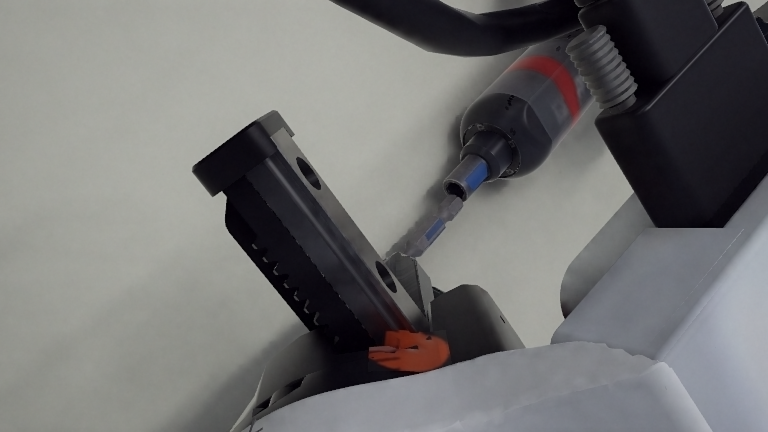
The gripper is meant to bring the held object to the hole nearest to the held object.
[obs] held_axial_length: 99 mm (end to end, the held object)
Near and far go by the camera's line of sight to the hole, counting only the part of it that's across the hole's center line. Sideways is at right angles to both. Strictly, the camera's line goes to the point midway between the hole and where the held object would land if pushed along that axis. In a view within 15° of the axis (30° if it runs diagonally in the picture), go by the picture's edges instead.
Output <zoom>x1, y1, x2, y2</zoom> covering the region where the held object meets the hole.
<zoom>400, 160, 500, 260</zoom>
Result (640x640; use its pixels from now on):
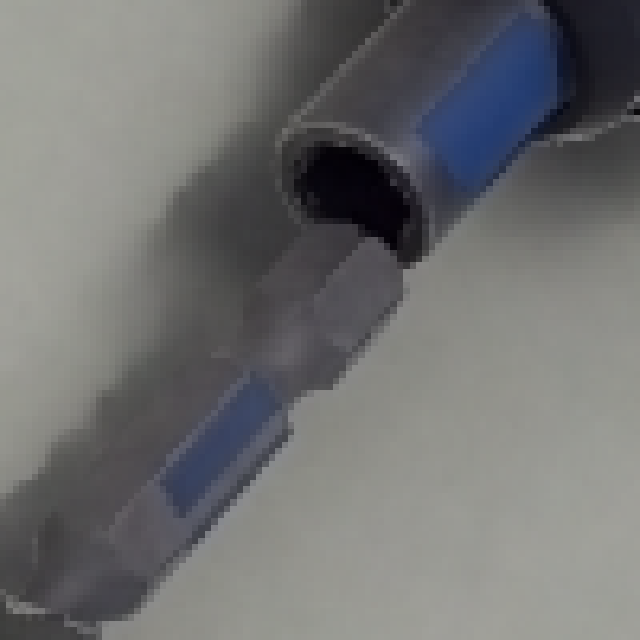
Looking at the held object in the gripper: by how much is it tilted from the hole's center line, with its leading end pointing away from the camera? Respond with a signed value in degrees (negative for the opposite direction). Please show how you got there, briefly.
If it were straight, the held object would be seen about 53° from end-on
It's seen about 53° from end-on
Its tail end leans 53 - 53 = 0°
Answer: 0
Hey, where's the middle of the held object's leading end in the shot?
[360, 262]
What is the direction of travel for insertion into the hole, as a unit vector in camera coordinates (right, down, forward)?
[0.60, -0.61, 0.52]
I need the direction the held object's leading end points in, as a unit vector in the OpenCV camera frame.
[0.60, -0.61, 0.52]
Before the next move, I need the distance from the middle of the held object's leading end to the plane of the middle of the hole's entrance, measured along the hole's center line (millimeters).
1.5 mm
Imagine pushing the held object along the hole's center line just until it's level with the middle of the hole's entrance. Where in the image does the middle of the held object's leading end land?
[375, 245]
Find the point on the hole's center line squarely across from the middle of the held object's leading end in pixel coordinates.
[336, 215]
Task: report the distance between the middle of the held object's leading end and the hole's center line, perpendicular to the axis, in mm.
3.1 mm
